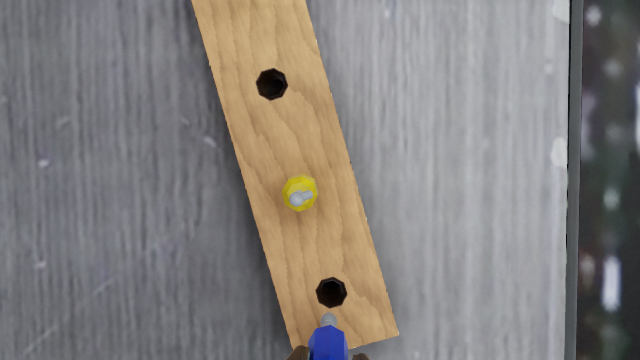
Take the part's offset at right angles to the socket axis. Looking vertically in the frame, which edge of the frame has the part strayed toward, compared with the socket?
The bottom edge

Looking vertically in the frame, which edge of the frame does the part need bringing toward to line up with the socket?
The top edge

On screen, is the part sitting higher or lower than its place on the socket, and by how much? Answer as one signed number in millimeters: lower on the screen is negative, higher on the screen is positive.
-2.0 mm

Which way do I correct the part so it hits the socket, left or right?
right

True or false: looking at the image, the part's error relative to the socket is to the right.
False

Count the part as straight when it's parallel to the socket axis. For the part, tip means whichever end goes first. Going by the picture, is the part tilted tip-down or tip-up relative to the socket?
tip-up

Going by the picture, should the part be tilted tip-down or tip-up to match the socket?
tip-down
